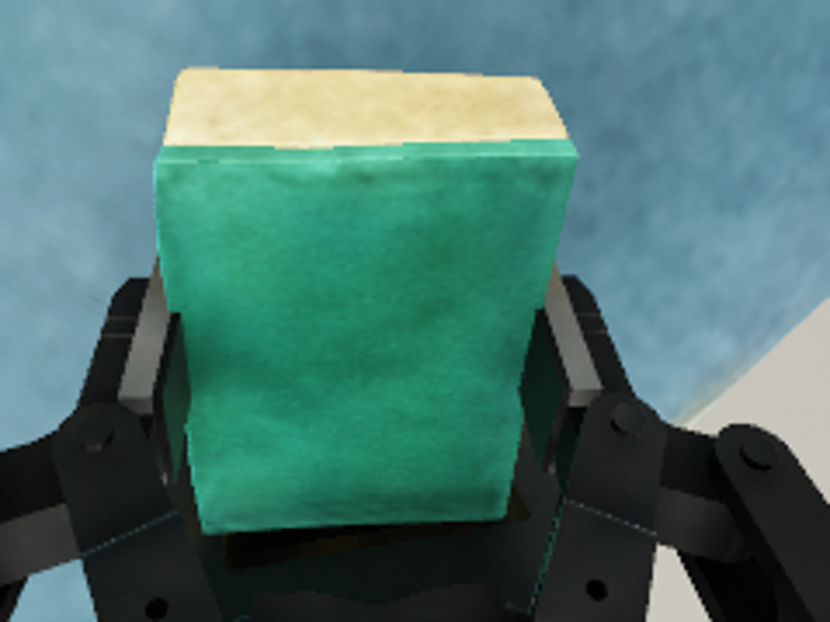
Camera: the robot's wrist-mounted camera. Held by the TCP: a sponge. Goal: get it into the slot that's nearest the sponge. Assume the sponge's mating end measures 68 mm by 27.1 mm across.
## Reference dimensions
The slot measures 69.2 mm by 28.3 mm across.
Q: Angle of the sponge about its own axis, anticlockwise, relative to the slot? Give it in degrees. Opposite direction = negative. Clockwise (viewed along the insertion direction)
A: -9

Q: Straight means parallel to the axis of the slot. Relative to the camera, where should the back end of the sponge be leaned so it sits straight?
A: Away from the camera

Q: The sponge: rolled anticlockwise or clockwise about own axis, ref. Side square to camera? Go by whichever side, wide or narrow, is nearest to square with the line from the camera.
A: anticlockwise

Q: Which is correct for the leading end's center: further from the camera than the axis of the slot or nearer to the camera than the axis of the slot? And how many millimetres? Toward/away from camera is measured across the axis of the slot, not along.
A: 2.5 mm further
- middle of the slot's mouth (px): (372, 496)
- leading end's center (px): (352, 478)
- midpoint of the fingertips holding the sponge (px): (357, 287)
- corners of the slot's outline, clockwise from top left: (218, 475), (490, 436), (533, 519), (224, 571)
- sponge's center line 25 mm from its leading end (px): (354, 409)
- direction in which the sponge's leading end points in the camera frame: [-0.05, 0.82, 0.57]
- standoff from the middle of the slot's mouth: 3.1 mm
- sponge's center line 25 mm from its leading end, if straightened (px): (354, 390)
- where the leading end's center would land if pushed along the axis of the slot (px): (352, 488)
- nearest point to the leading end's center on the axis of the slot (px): (372, 486)
